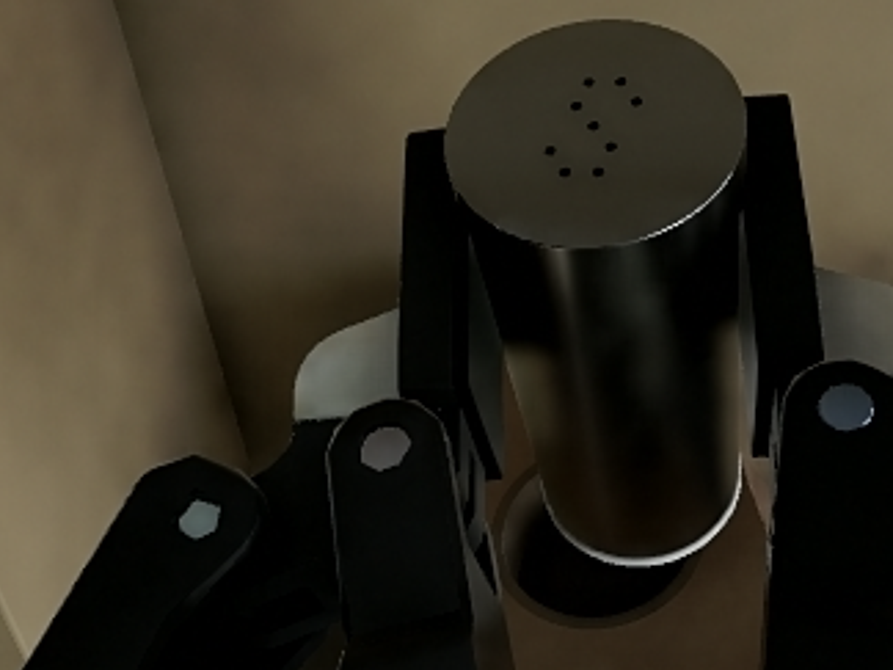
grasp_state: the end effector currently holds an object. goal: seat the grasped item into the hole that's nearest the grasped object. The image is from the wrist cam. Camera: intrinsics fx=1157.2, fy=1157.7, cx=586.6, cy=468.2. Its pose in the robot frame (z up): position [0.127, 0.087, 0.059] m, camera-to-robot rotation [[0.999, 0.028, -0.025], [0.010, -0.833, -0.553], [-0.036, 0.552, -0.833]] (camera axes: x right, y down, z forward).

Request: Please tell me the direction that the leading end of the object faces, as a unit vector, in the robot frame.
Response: [0.10, -0.87, -0.49]
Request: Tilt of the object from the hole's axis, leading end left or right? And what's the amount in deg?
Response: 0°
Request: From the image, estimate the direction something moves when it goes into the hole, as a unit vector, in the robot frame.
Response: [0.12, -0.91, -0.40]
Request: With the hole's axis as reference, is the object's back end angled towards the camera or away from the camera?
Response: towards
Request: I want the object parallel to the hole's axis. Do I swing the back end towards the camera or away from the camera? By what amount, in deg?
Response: 6° away
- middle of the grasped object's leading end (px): (640,475)
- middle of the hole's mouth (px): (596,530)
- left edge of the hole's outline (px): (502,549)
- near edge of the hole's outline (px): (612,616)
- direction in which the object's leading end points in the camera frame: [0.11, 0.46, 0.88]
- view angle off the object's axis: 27°
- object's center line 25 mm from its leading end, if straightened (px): (626,384)
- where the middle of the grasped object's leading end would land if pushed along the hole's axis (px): (648,524)
